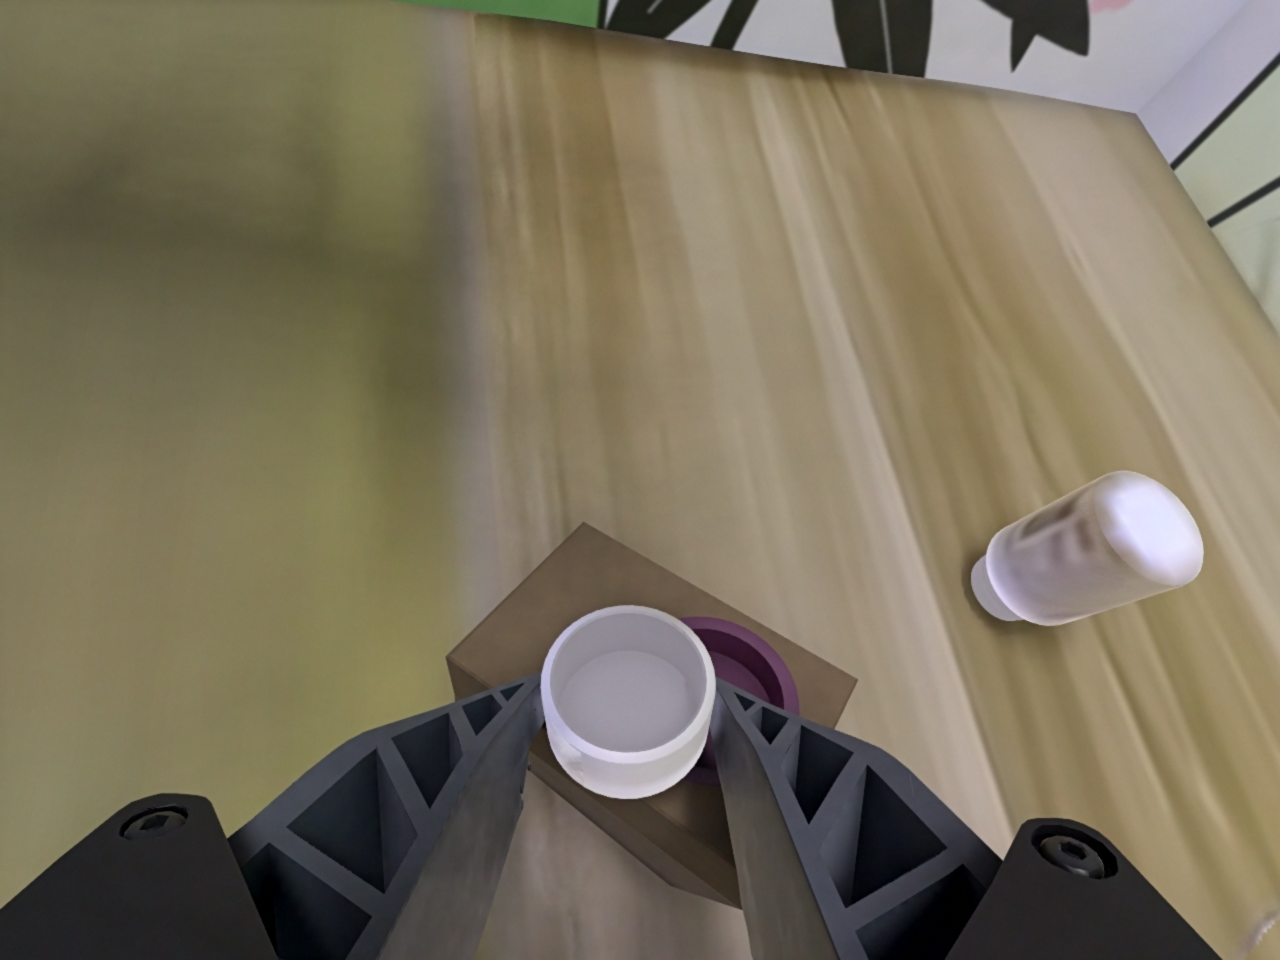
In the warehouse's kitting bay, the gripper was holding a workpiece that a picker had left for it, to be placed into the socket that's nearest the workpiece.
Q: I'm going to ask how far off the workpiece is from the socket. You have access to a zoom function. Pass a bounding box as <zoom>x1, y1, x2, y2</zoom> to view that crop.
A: <zoom>340, 350, 950, 960</zoom>
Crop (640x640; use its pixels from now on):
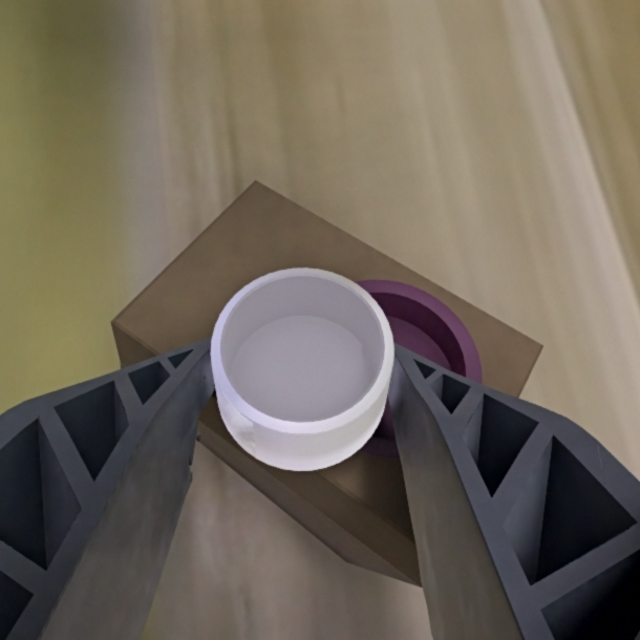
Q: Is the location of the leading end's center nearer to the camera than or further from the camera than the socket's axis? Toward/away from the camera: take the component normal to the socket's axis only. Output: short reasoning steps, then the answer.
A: Leading end at (302, 386), socket at (387, 360)
Gap along the axis ≈ 12.1 mm
Pushed straight in, it lands at (297, 417)
Its miss has a component of 79.2 px nearer to the camera
Scale that way ≈ 5.19 px/mm
Offset = 79.2 / 5.19 = 15.3 mm
Answer: Nearer
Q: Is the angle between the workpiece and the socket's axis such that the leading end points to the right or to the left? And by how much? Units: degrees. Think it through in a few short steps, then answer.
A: Leading end at (302, 386)
10 mm back along its center line: (302, 355)
If it were straight, that would be at (306, 356)
The difference has a component of 3.8 px to the left
At about 6.51 px/mm, that's 3.8 / 6.51 = 0.6 mm
Its back end leans asin(0.6 / 10) = 3° that way, so its leading end points to the right
Answer: Right, 3°
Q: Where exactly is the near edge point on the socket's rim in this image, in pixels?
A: (372, 436)
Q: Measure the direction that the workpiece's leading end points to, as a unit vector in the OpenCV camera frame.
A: [-0.02, 0.72, 0.70]
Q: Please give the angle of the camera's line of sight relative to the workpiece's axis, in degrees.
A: 26°
